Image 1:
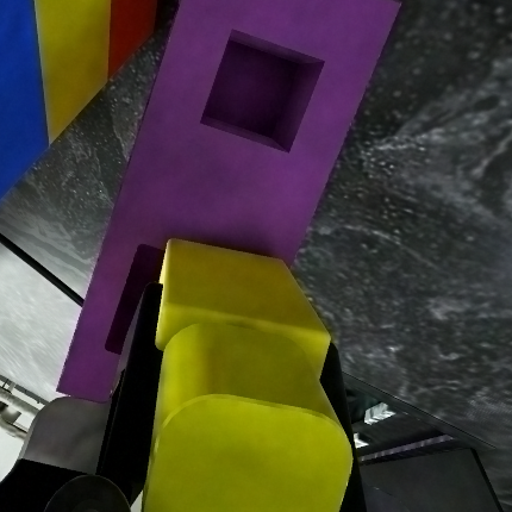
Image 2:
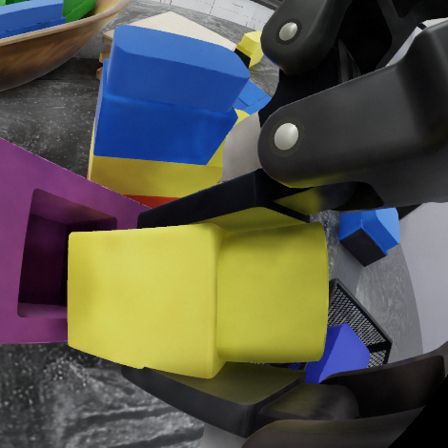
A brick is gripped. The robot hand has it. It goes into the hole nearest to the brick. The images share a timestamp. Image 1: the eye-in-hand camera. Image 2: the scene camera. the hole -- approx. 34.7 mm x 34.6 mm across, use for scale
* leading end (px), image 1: (214,303)
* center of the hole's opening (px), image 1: (178,316)
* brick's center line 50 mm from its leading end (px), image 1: (238,447)
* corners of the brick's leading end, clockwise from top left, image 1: (168,236), (285,259), (257,367), (145,346)
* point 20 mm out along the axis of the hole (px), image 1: (175,360)
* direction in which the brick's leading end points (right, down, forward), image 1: [-0.01, -0.16, 0.99]
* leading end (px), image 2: (106,287)
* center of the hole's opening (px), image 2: (75,260)
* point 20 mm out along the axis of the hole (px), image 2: (128,261)
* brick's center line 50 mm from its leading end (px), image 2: (286,291)
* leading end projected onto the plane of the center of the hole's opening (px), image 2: (95,286)
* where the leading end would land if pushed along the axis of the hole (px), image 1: (213,295)

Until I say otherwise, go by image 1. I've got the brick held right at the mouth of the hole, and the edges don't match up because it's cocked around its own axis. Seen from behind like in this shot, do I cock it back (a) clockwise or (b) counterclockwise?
a

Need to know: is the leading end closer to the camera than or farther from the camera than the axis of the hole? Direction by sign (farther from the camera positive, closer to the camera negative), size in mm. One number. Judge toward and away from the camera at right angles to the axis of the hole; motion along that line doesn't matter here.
-6

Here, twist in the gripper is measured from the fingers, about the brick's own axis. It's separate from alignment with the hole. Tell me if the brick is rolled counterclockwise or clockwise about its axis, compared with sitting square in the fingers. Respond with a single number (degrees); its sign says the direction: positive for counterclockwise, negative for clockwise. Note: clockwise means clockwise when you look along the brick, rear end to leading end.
9

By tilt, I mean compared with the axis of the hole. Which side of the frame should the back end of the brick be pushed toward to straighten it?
Left

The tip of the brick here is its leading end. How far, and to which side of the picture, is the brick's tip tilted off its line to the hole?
2° to the left

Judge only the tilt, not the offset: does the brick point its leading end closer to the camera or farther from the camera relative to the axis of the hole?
farther

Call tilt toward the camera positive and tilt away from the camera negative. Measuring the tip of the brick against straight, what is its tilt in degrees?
-2°
